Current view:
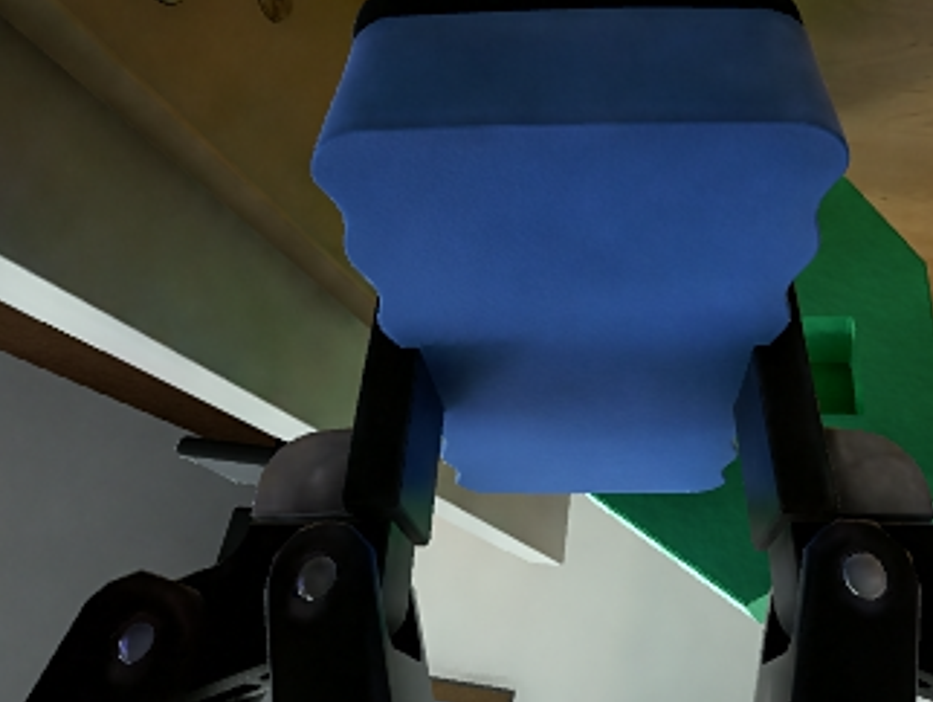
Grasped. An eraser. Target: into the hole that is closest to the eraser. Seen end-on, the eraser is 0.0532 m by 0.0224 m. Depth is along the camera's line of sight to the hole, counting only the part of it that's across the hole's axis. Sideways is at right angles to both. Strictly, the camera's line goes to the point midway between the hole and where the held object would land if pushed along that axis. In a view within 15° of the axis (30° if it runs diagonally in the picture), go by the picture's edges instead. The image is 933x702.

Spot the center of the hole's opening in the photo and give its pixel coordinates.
(739, 363)

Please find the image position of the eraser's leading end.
(590, 439)

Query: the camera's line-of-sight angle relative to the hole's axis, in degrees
20.5

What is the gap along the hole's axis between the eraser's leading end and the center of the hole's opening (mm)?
25.0

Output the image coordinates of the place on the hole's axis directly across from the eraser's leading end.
(728, 323)

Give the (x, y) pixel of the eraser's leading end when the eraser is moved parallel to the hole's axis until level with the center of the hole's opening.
(616, 468)

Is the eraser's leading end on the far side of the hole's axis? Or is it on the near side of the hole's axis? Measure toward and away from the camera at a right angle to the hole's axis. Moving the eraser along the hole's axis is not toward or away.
Near side

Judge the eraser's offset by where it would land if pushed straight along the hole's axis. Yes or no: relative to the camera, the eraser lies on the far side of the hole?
No

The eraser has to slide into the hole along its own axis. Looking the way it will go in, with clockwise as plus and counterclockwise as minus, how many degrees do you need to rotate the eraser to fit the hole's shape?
+6.5°

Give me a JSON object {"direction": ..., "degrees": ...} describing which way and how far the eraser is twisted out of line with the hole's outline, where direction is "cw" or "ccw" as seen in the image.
{"direction": "ccw", "degrees": 6.5}

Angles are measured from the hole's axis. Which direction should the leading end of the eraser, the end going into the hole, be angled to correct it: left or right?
right

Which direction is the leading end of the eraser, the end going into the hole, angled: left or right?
left
